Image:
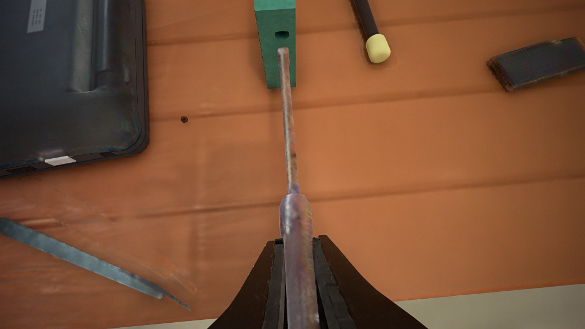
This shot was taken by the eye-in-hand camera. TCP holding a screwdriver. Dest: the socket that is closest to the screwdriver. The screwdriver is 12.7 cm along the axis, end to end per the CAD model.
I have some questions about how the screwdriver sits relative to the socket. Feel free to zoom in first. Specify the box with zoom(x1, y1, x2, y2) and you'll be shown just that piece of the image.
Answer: zoom(250, 0, 360, 110)
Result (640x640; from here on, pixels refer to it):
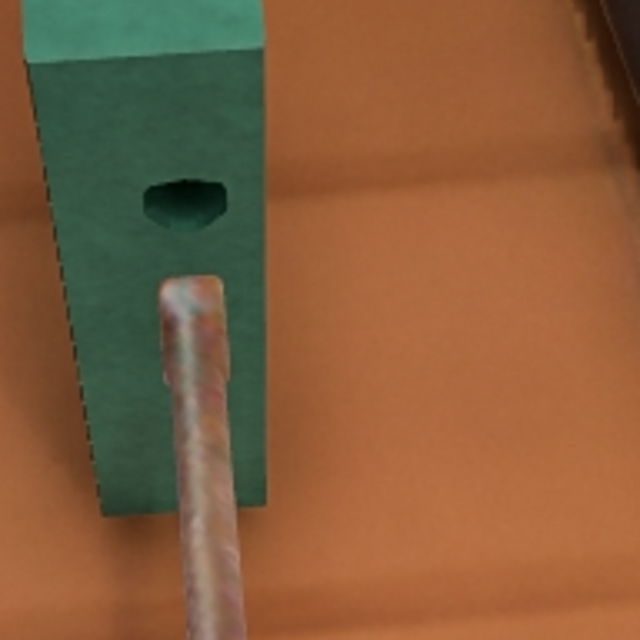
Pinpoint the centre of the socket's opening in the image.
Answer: x=185, y=206
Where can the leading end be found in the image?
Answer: x=190, y=285
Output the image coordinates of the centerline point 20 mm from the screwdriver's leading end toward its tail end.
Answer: x=205, y=478
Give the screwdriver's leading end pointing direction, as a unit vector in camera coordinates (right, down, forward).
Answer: [-0.07, -0.90, 0.42]
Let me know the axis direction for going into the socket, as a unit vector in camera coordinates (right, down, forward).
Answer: [-0.07, -0.94, 0.32]
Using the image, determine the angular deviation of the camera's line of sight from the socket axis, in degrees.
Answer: 47
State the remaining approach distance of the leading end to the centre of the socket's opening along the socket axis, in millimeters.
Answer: 9.6 mm
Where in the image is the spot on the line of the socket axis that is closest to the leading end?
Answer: x=192, y=300
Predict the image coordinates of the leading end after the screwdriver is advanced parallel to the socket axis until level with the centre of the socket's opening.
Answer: x=183, y=190
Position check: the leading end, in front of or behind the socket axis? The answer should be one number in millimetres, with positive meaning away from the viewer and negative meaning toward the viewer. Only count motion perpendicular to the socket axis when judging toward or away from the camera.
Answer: -1.8
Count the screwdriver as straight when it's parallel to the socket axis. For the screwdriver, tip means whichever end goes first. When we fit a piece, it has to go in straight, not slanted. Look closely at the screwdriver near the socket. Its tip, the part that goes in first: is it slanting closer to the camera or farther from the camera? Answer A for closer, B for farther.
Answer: B
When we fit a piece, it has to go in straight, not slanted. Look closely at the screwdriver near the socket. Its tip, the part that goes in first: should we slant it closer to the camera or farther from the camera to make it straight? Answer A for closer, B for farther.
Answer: A
